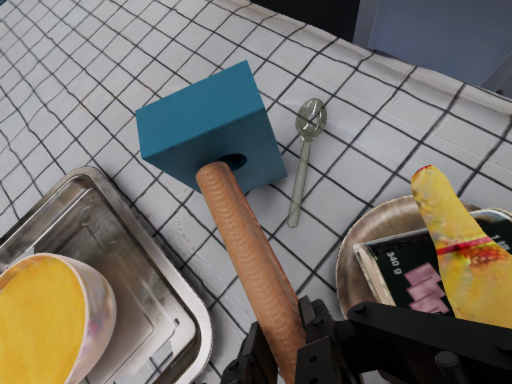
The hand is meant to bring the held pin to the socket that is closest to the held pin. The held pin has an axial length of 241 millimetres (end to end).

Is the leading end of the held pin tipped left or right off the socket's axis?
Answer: left
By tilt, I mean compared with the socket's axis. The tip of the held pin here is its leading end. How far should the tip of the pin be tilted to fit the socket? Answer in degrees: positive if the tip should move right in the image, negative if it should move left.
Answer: +10°
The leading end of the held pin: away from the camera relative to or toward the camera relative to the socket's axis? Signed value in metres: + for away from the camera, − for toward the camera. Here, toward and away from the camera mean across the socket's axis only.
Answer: 0.001
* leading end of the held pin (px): [211, 170]
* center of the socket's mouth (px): [229, 163]
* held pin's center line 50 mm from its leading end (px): [240, 231]
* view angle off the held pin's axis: 62°
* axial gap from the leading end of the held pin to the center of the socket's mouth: 0.002 m
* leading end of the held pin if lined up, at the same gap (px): [230, 165]
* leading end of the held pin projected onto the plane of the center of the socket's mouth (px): [210, 168]
